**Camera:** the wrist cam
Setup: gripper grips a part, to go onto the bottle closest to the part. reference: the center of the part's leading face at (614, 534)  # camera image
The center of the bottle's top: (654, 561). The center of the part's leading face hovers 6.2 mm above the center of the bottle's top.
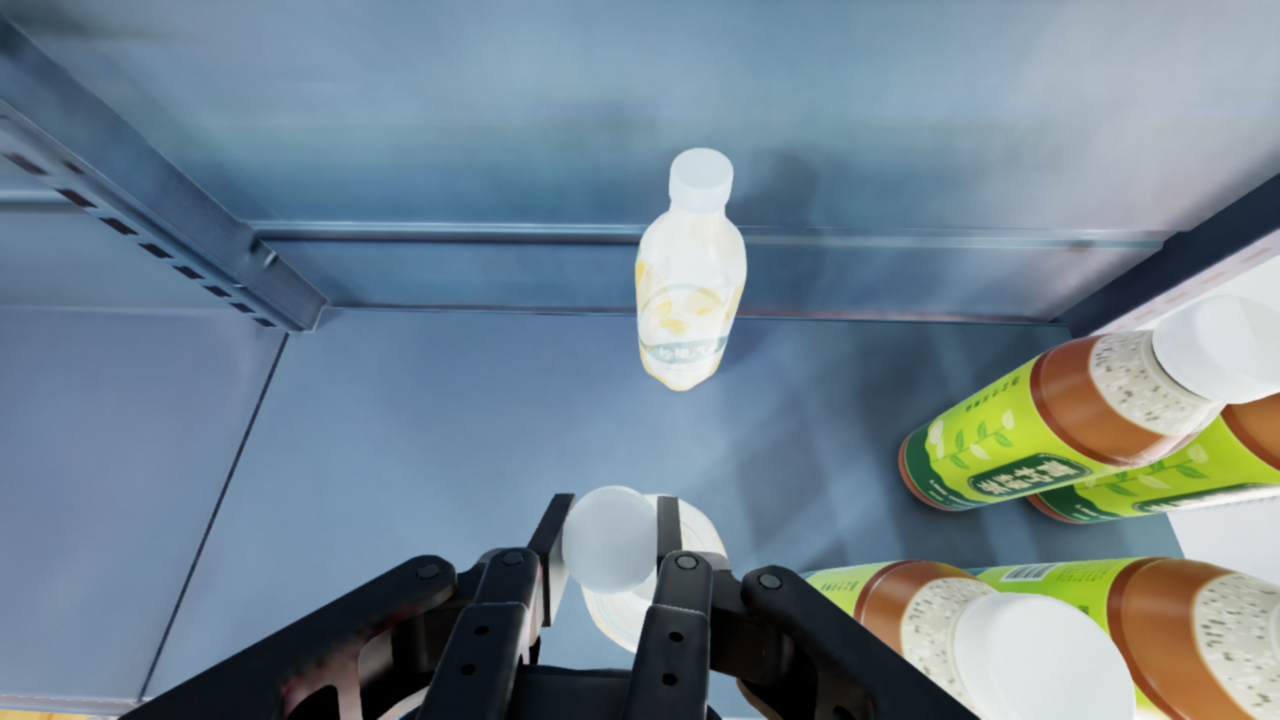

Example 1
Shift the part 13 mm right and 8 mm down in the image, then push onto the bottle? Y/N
No. Tilt the part's tail end 13 degrees up in the image, pivoting on its leading end. Then make that move, and guide it straight on.
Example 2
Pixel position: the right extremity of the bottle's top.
(693, 561)
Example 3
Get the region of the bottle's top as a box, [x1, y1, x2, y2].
[616, 521, 693, 603]
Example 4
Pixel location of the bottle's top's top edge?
(654, 520)
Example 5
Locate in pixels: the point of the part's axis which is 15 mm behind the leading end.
(610, 541)
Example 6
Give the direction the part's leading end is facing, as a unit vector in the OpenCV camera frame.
[0.02, 0.21, 0.98]
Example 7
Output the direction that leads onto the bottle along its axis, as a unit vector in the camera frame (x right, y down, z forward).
[0.03, 0.42, 0.91]
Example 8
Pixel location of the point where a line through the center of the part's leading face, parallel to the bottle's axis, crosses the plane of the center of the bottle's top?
(615, 535)
